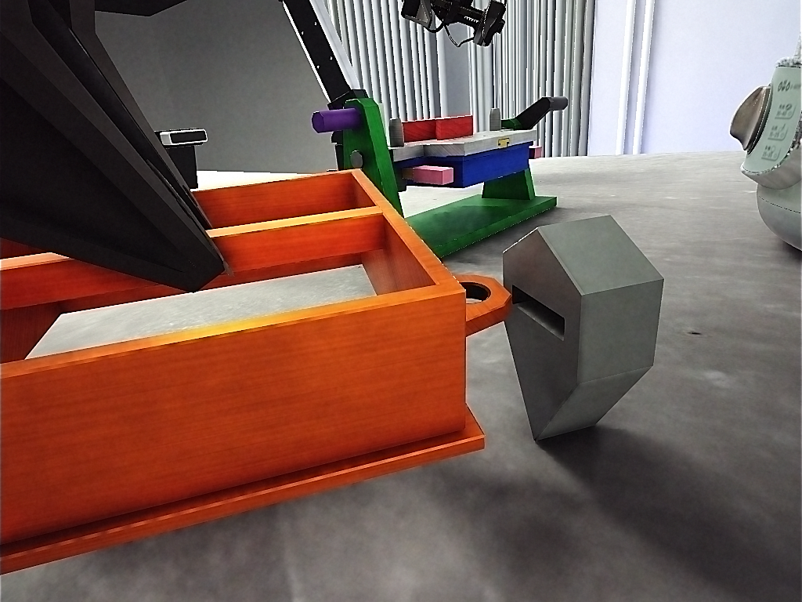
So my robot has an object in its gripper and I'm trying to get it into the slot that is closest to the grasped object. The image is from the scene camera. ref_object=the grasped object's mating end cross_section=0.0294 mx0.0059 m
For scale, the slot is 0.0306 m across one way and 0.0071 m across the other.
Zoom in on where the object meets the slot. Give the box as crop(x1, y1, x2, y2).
crop(190, 90, 640, 540)
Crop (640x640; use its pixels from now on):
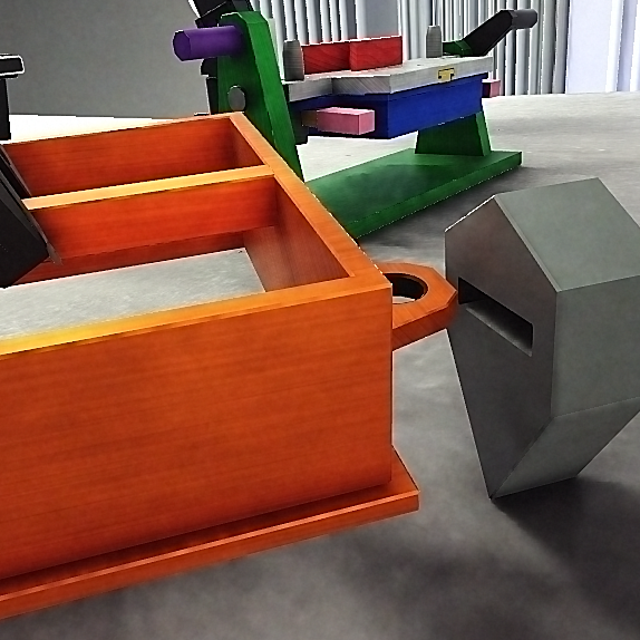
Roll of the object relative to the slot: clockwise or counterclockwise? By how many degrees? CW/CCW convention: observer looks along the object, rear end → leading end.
clockwise, 7°
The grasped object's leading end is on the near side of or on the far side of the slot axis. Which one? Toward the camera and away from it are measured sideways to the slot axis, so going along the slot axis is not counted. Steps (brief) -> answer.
Leading end at (445,289), slot at (491,313)
Gap along the axis ≈ 7.1 mm
Pushed straight in, it lands at (474,284)
Its miss has a component of 11.2 px to the far side
Scale that way ≈ 2.13 px/mm
Offset = 11.2 / 2.13 = 5.3 mm
Final answer: far side
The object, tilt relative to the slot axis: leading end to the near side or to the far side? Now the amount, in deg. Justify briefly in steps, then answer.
If it were straight, the object would be seen about 66° from end-on
It's seen about 66° from end-on
Its rear end leans 66 - 66 = 0°
Final answer: 0°
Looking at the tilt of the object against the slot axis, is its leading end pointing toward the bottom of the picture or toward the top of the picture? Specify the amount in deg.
0°
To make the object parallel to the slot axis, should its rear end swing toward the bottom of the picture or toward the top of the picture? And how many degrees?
0°
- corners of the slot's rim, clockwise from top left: (458,276), (533,324), (531,357), (458,303)
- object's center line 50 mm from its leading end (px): (222,332)
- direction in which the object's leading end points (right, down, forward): [0.96, -0.18, 0.19]
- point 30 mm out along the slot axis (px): (359,339)
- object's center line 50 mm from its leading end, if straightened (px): (222,332)
